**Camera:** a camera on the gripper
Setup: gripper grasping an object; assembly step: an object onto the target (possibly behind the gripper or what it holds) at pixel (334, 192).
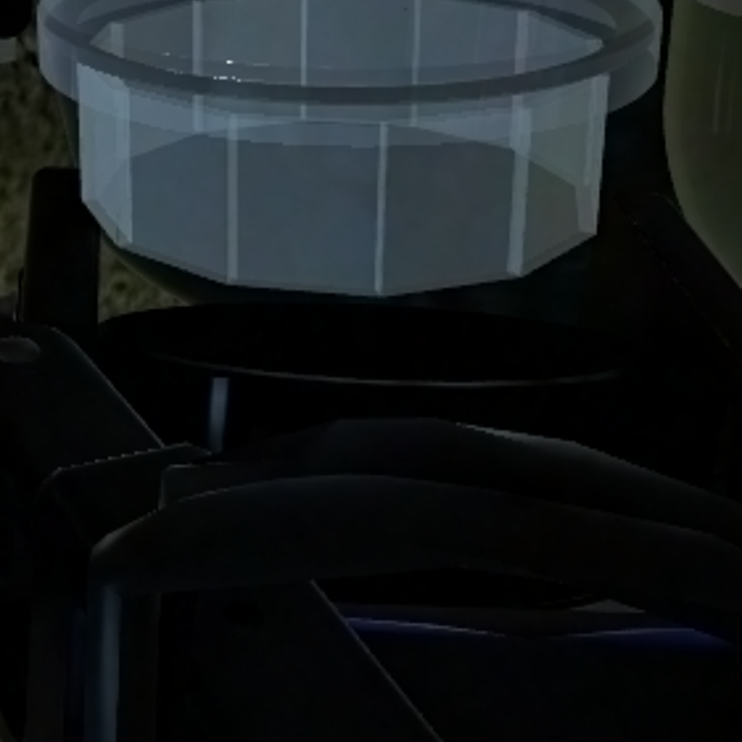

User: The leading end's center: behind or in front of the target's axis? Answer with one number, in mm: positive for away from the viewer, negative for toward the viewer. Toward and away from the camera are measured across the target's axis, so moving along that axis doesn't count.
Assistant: -0.5
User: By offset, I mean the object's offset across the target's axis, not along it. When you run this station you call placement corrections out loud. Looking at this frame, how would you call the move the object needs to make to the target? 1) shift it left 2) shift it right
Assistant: 1
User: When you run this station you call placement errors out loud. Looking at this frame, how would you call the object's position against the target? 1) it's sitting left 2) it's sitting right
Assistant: 2
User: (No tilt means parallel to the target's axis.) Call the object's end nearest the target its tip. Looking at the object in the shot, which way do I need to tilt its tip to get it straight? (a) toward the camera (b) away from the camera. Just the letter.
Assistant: a
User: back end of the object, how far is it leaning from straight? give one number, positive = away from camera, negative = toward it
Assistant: -17°
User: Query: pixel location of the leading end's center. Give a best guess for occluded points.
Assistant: [366, 336]
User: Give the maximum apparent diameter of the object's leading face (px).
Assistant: 574
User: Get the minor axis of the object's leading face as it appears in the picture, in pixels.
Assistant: 80
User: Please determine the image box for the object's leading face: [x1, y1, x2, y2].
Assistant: [90, 301, 663, 387]
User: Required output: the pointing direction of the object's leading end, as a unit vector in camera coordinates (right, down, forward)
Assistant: [0.02, -1.00, -0.02]
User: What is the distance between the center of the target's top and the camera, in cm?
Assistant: 15.0 cm
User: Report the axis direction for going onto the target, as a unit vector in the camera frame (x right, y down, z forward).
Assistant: [-0.03, -0.95, -0.32]
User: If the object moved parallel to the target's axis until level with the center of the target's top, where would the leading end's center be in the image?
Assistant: [371, 195]
